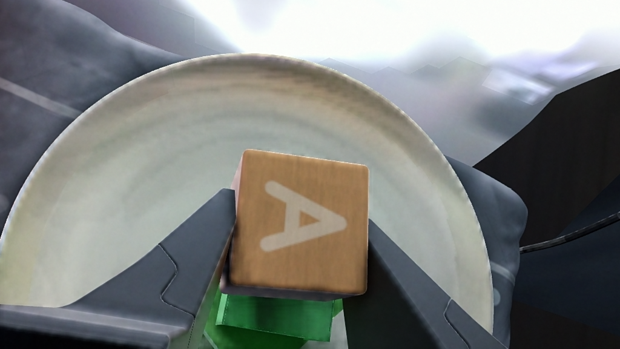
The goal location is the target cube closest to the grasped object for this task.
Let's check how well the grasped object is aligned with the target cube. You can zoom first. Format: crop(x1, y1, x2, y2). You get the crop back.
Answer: crop(110, 69, 390, 349)
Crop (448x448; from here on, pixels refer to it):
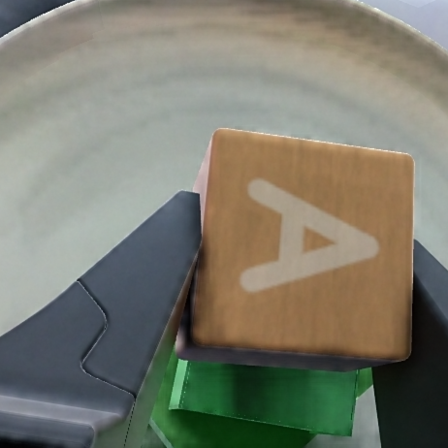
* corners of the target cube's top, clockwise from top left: (213, 231), (374, 265), (352, 437), (176, 408)
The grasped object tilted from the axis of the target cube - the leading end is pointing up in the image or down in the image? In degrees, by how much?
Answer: 0°
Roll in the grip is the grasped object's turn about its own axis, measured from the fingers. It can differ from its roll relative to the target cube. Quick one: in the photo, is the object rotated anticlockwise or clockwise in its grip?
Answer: It's rotated anticlockwise in its grip.
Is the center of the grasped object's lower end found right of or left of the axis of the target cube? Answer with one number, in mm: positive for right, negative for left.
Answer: -4.2
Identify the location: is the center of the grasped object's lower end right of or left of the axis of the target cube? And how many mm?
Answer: 4.2 mm left
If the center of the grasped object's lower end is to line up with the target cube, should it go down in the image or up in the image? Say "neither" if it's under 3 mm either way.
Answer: down
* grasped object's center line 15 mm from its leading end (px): (290, 260)
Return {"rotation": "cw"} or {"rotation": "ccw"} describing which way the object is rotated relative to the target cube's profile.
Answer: {"rotation": "ccw"}
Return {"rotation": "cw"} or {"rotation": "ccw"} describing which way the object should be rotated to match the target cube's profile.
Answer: {"rotation": "cw"}
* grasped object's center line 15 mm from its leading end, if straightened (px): (289, 261)
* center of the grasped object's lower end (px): (271, 277)
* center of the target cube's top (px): (281, 333)
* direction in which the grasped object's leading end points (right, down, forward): [-0.25, 0.29, 0.92]
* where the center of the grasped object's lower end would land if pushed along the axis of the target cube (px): (259, 287)
